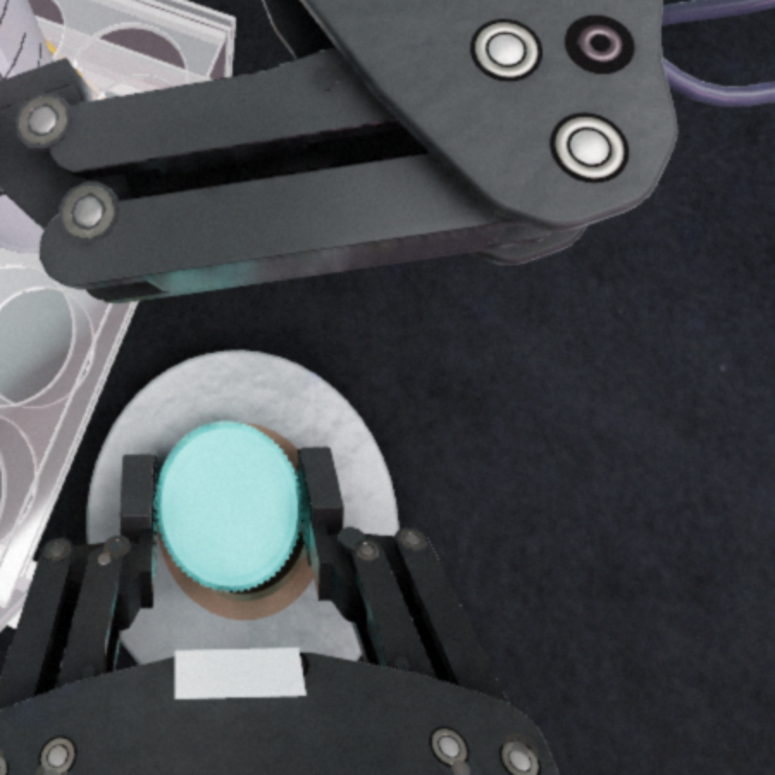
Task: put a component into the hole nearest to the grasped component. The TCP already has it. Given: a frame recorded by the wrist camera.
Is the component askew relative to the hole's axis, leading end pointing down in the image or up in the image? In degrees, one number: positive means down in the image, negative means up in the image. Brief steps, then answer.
Leading end at (227, 499)
10 mm back along its center line: (228, 503)
If it were straight, that would be at (228, 504)
The difference has a component of 1.3 px up in the image
At about 5.04 px/mm, that's 1.3 / 5.04 = 0.3 mm
Its rear end leans asin(0.3 / 10) = 2° that way, so its leading end points down in the image
Final answer: +2

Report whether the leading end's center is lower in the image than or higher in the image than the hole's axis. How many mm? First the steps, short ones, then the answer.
Leading end at (227, 499), hole at (241, 516)
Gap along the axis ≈ 8.9 mm
Pushed straight in, it lands at (226, 496)
Its miss has a component of 20.5 px up in the image
Scale that way ≈ 4.62 px/mm
Offset = 20.5 / 4.62 = 4.4 mm
Final answer: 4.4 mm higher

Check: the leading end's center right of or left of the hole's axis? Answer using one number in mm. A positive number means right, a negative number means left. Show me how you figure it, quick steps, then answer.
Leading end at (227, 499), hole at (241, 516)
Gap along the axis ≈ 8.9 mm
Pushed straight in, it lands at (226, 496)
Its miss has a component of 14.8 px left
Scale that way ≈ 4.01 px/mm
Offset = 14.8 / 4.01 = 3.7 mm
Final answer: -3.7
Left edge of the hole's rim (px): (171, 516)
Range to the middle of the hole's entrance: 22.4 cm
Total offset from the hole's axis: 5.8 mm
